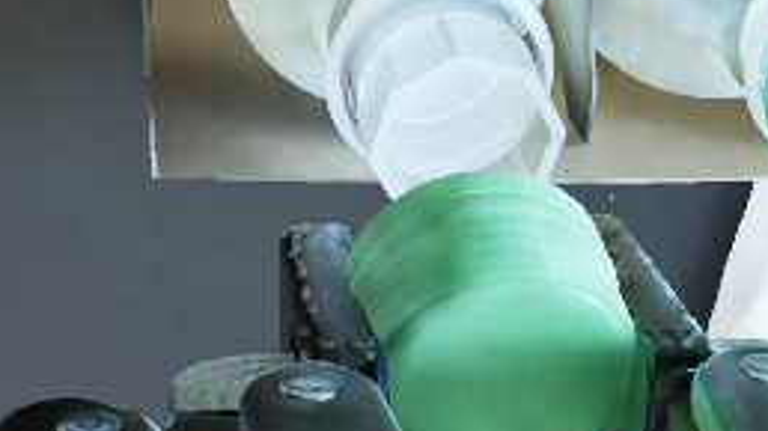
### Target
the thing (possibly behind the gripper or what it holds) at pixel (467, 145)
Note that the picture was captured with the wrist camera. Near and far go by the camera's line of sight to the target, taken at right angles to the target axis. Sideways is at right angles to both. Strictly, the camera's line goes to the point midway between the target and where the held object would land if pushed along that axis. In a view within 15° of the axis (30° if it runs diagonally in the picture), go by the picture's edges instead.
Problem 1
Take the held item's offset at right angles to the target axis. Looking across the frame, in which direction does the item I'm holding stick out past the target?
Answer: To the left.
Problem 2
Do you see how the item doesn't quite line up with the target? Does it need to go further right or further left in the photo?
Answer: It needs to go further right.
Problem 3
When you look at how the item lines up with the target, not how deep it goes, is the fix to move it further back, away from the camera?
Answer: No
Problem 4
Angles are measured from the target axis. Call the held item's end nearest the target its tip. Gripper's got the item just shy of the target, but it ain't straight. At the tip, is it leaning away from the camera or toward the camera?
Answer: Toward
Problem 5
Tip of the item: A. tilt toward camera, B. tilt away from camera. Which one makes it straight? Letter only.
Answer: B
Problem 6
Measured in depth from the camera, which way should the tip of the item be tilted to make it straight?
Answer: Away from the camera
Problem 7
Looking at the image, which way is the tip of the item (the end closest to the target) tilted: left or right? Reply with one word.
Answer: right
